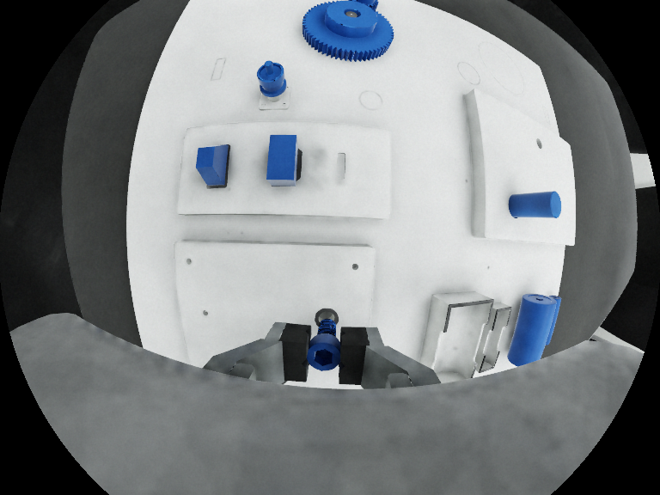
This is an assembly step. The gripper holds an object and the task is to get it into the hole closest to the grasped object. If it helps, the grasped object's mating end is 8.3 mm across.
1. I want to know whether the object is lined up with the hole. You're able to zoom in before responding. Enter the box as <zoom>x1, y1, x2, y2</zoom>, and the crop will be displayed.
<zoom>270, 280, 370, 380</zoom>
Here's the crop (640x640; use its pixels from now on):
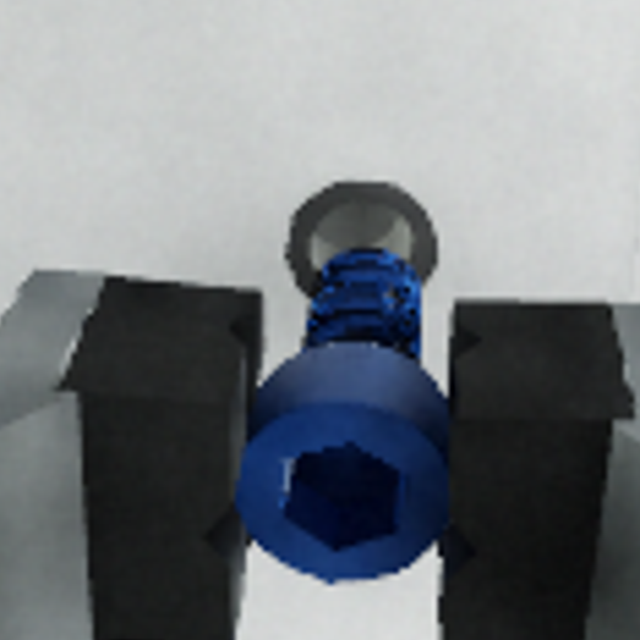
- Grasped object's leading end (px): (366, 293)
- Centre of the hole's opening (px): (362, 249)
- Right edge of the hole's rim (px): (413, 238)
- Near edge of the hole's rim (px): (352, 201)
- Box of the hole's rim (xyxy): [309, 200, 414, 296]
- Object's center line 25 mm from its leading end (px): (344, 462)
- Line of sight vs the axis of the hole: 24°
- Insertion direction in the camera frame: [-0.10, -0.10, 0.99]
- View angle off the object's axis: 25°
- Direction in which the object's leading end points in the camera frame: [0.04, -0.08, 1.00]
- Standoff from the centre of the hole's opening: 13.5 mm
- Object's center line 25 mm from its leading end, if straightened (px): (403, 469)
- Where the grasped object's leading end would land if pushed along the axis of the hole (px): (352, 224)
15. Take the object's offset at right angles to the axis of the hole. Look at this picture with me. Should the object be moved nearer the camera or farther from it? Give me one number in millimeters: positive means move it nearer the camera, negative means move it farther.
-2.4 mm
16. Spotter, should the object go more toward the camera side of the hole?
No
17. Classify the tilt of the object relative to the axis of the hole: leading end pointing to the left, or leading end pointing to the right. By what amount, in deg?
Right, 8°
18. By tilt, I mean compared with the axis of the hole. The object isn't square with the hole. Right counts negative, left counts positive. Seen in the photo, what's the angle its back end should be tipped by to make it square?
-8°
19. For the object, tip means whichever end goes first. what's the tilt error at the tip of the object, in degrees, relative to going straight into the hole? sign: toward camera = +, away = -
-3°
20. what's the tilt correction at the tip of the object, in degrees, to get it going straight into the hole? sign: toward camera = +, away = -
+3°
